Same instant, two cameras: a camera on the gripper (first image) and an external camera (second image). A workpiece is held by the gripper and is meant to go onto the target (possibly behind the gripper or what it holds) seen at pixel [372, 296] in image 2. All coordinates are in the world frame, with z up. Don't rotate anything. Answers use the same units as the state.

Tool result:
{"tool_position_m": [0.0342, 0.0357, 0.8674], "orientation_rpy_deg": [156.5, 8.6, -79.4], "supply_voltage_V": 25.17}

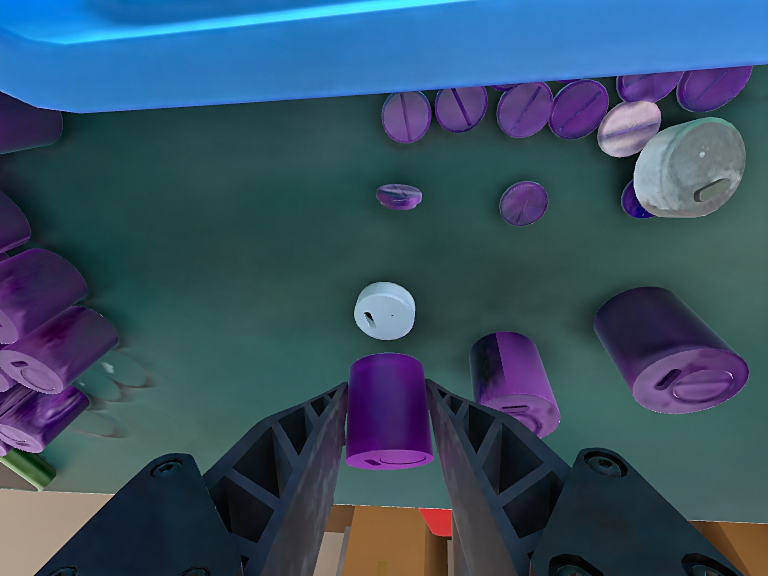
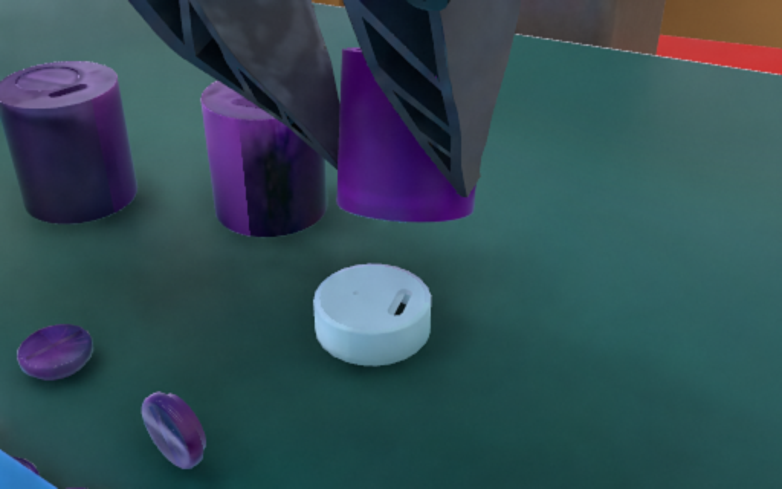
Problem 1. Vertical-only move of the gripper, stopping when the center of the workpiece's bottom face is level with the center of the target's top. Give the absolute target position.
[0.0342, 0.0357, 0.8548]
